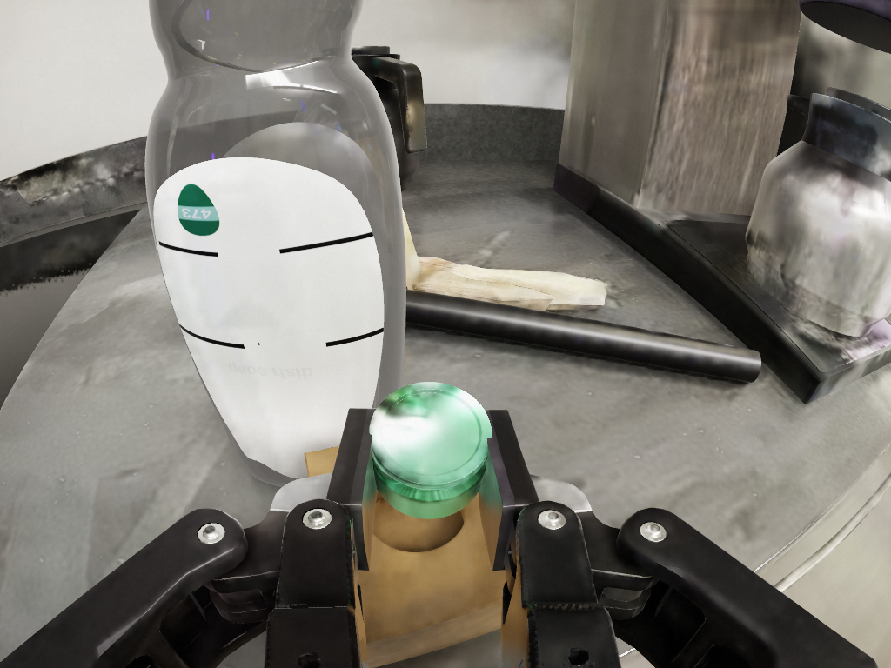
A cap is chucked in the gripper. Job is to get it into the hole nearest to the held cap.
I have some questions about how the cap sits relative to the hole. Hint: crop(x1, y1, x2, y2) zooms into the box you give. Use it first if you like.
crop(270, 330, 560, 620)
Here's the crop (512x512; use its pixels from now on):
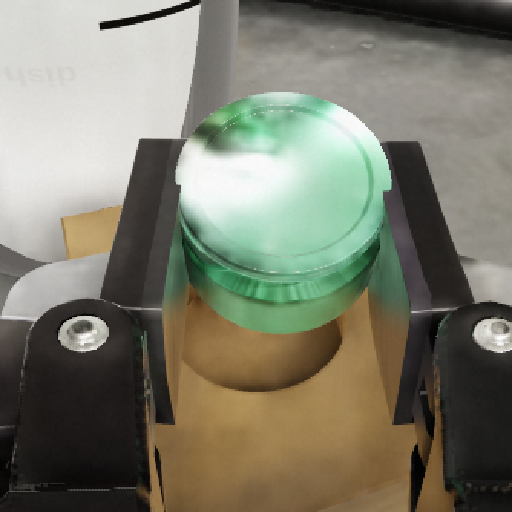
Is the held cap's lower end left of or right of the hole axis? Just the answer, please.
Right
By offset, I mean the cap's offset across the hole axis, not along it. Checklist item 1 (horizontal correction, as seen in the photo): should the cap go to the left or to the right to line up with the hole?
Left
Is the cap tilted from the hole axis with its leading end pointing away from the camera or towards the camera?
Away
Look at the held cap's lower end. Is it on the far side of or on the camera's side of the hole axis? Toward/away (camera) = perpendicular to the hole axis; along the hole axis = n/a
Camera's side
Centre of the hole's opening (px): [256, 312]
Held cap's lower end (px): [278, 243]
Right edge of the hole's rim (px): [347, 311]
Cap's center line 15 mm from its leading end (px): [281, 194]
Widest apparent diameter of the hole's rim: 181 px
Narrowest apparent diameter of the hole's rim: 150 px
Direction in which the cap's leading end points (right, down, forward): [-0.05, 0.70, 0.71]
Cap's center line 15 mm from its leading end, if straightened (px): [280, 180]
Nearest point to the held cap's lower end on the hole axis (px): [254, 230]
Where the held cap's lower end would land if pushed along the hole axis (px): [277, 324]
